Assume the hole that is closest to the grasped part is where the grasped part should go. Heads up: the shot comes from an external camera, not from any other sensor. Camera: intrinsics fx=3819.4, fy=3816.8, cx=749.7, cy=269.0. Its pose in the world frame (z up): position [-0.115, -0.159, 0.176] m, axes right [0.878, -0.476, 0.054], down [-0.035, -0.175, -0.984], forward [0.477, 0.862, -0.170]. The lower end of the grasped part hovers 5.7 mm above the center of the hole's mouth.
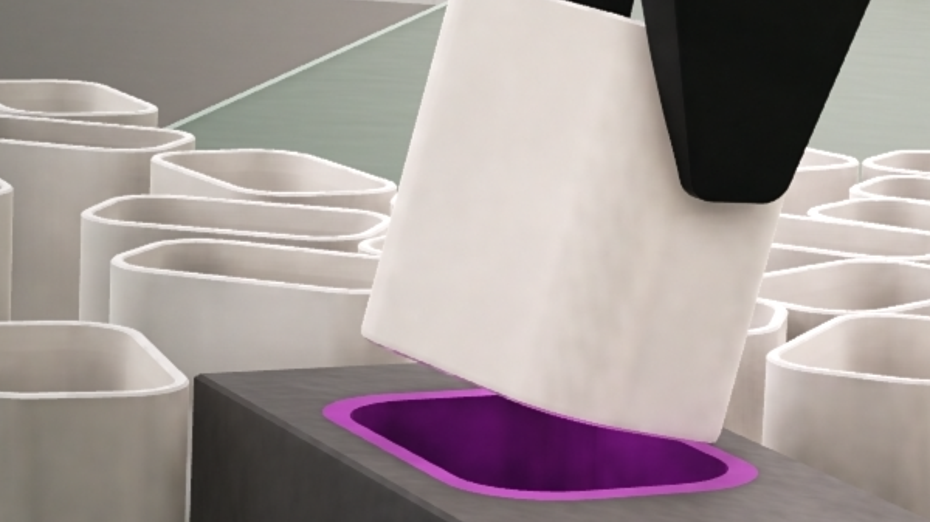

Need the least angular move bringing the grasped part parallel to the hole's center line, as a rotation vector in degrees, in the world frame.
[0, -14, 0]
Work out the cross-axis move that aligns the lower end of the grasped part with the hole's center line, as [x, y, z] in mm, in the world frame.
[0.2, 0.0, 0.0]
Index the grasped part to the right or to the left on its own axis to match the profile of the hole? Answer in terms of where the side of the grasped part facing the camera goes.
left
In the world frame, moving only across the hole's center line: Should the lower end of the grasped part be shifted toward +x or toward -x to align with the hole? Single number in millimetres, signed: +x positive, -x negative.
+0.2
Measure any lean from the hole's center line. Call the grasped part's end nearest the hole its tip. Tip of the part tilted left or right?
Left
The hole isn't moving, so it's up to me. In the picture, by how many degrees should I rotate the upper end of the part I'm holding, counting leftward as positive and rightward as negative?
12°
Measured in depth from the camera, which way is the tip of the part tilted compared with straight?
Toward the camera
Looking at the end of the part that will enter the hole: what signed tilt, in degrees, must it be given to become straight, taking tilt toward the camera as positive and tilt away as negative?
-6°
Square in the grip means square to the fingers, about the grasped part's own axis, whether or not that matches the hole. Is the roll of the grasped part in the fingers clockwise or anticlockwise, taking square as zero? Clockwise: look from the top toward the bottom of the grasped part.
anticlockwise
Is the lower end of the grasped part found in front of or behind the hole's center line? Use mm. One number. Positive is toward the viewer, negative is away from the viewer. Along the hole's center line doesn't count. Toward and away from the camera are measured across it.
+0.1
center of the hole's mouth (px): [535, 440]
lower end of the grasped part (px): [535, 389]
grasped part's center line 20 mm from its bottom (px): [583, 214]
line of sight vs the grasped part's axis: 84°
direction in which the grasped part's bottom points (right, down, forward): [-0.26, 0.96, 0.06]
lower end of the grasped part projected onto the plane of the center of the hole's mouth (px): [533, 440]
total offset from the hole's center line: 0.2 mm
